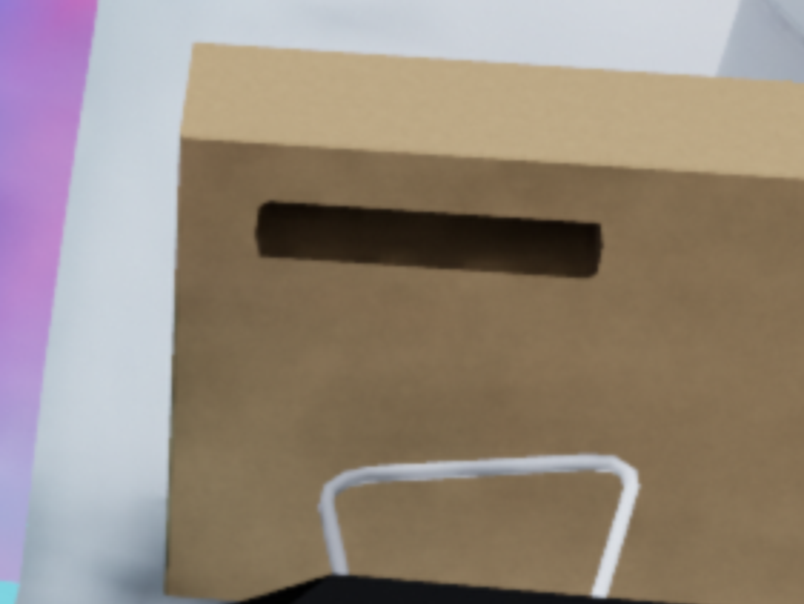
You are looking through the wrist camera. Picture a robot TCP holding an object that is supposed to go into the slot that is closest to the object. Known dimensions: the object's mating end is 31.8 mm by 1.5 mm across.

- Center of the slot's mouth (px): (428, 240)
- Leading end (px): (479, 463)
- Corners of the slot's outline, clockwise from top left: (256, 200), (605, 223), (599, 279), (254, 256)
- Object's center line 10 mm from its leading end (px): (477, 520)
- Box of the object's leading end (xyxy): [341, 449, 618, 477]
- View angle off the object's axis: 34°
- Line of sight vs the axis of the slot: 32°
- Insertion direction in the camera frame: [0.04, -0.55, 0.84]
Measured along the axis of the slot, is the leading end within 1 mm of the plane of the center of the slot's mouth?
No
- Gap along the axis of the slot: 33.0 mm
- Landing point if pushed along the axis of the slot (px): (479, 284)
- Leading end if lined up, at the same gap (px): (424, 417)
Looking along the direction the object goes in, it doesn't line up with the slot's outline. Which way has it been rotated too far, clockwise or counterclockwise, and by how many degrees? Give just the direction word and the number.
counterclockwise 9
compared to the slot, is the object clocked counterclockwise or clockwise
counterclockwise
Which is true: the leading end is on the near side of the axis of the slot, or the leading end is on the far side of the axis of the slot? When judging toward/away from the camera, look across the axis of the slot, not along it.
Far side
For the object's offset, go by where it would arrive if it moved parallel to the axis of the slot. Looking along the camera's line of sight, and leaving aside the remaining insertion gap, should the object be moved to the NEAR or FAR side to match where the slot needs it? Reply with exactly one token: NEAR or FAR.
NEAR
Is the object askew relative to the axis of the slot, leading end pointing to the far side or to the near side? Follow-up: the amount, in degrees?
2° to the far side
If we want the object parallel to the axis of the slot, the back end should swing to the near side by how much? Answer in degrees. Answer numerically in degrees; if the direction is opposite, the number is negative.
-2
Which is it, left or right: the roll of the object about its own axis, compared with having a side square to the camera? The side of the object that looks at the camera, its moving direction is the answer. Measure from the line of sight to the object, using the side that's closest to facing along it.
Left
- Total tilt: 3°
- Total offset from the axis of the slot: 7.9 mm
